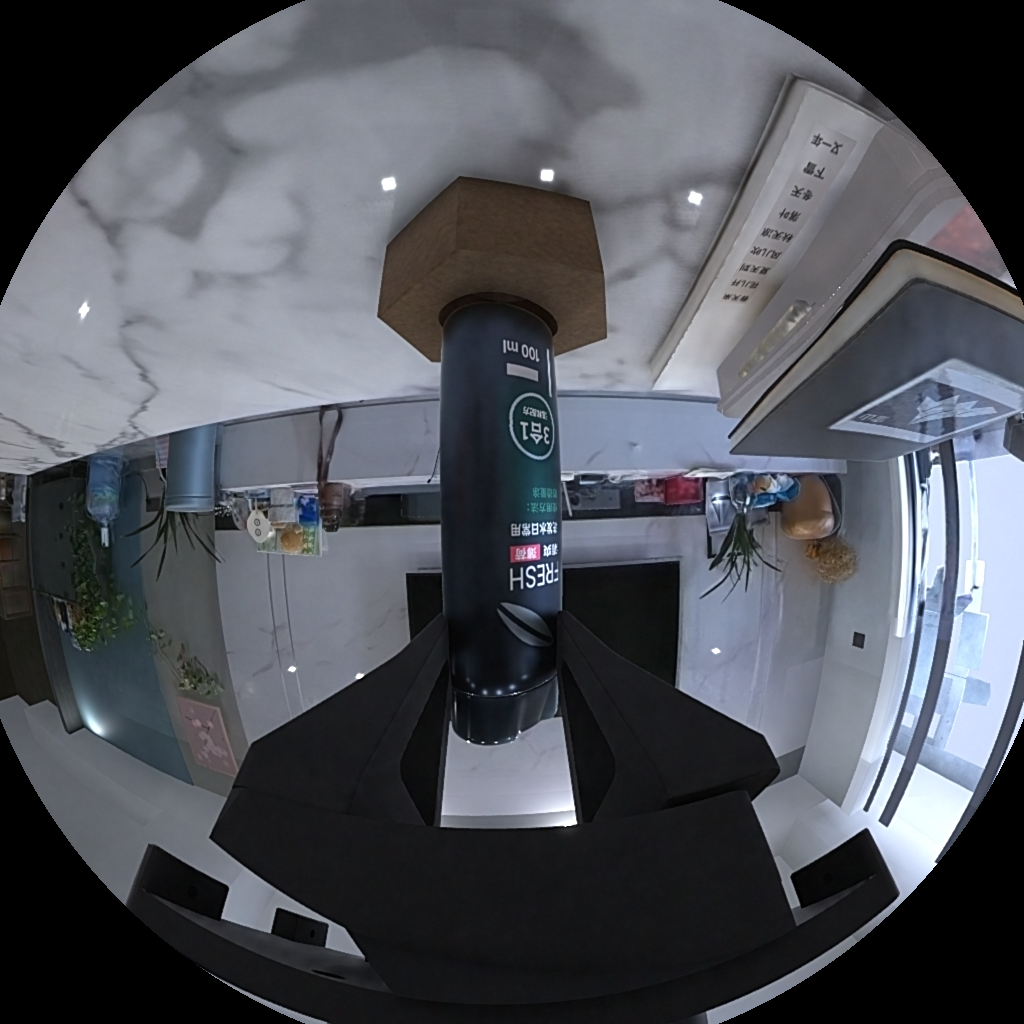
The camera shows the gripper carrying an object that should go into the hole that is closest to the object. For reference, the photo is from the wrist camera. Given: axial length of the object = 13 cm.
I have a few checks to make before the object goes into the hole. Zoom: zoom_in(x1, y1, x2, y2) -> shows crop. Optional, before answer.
zoom_in(210, 160, 840, 790)
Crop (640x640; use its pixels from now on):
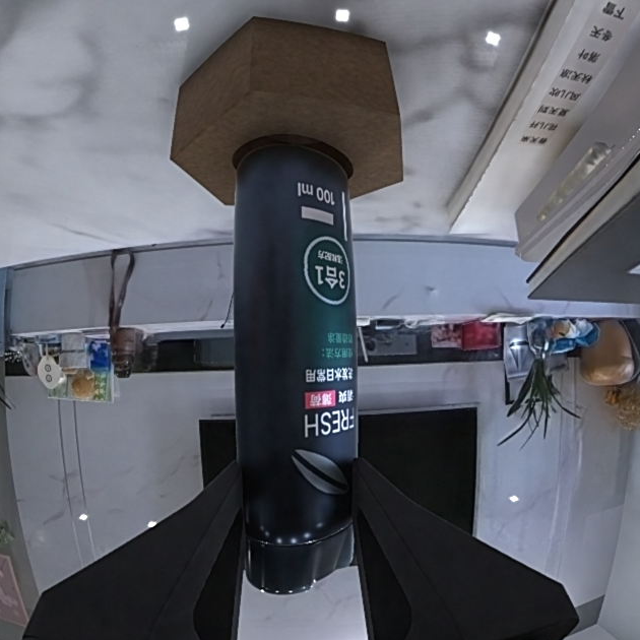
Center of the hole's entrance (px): (294, 166)
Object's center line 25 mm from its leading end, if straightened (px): (295, 237)
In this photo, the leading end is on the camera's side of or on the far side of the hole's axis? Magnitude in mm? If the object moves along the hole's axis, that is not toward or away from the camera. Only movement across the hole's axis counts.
3.6 mm to the camera's side
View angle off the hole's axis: 60°
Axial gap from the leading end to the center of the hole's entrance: 1.9 mm
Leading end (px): (293, 166)
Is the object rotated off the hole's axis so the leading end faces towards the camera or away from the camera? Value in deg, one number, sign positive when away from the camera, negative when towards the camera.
-1
